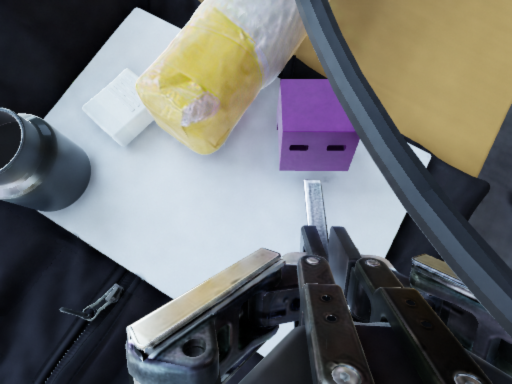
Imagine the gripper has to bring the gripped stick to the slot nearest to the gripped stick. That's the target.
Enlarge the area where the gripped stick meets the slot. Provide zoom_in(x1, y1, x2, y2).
zoom_in(240, 100, 370, 230)
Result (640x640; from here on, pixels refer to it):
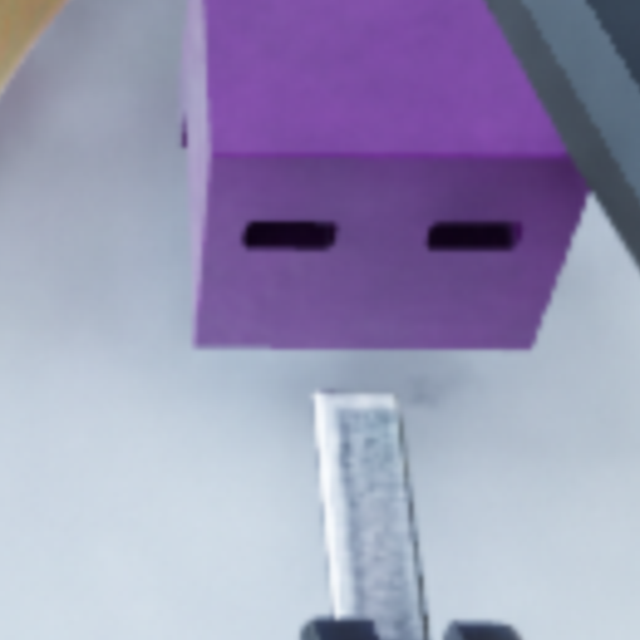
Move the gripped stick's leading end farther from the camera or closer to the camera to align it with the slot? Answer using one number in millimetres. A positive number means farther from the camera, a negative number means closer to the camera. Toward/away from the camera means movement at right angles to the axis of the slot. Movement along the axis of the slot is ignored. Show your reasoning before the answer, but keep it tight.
Leading end at (354, 397), slot at (289, 235)
Gap along the axis ≈ 23.9 mm
Pushed straight in, it lands at (340, 249)
Its miss has a component of 18.9 px farther from the camera
Scale that way ≈ 4.98 px/mm
Offset = 18.9 / 4.98 = 3.8 mm
Answer: -3.8
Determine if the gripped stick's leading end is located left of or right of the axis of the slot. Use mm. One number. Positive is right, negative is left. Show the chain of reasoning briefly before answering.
Leading end at (354, 397), slot at (289, 235)
Gap along the axis ≈ 23.9 mm
Pushed straight in, it lands at (340, 249)
Its miss has a component of 49.1 px right
Scale that way ≈ 7.72 px/mm
Offset = 49.1 / 7.72 = 6.4 mm
Answer: 6.4
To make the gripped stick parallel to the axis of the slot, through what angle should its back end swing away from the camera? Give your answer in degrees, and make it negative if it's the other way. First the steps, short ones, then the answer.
If it were straight, the gripped stick would be seen about 55° from end-on
It's seen about 54° from end-on
Its back end leans 55 - 54 = 1° closer to the camera, so its leading end points farther from the camera
Answer: 1
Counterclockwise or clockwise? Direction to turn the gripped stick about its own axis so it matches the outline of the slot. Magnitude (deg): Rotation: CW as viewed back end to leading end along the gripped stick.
0°
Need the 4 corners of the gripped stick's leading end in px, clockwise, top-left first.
(313, 388), (400, 388), (395, 407), (310, 407)
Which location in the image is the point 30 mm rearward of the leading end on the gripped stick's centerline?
(377, 611)
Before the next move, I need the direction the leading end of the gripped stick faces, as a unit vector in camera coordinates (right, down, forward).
[0.01, -0.82, 0.57]
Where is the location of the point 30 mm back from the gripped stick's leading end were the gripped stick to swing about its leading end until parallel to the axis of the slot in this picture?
(375, 614)
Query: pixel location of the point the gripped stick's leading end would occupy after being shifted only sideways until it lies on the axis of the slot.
(300, 384)
